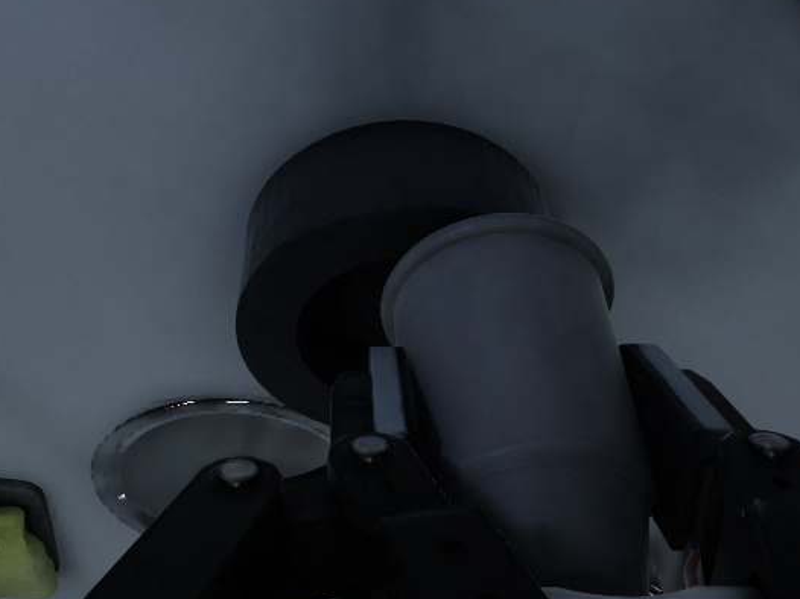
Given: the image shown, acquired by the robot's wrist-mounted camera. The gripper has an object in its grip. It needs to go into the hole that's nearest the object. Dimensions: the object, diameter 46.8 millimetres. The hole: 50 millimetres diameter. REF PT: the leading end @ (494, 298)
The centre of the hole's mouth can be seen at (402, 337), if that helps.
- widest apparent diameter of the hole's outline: 214 px
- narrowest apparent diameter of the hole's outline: 145 px
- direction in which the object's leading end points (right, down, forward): [0.00, -0.73, 0.68]
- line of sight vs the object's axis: 44.9°
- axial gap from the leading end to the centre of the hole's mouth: 11 mm
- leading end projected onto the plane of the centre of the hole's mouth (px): (488, 260)

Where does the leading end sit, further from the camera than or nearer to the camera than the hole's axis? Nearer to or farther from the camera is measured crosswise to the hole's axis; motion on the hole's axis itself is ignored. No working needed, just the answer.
nearer

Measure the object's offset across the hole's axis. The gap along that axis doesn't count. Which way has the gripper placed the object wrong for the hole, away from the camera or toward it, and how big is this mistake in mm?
Toward the camera, 21 mm.

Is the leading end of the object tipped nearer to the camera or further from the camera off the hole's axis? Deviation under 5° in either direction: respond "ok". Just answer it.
ok
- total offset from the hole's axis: 30 mm
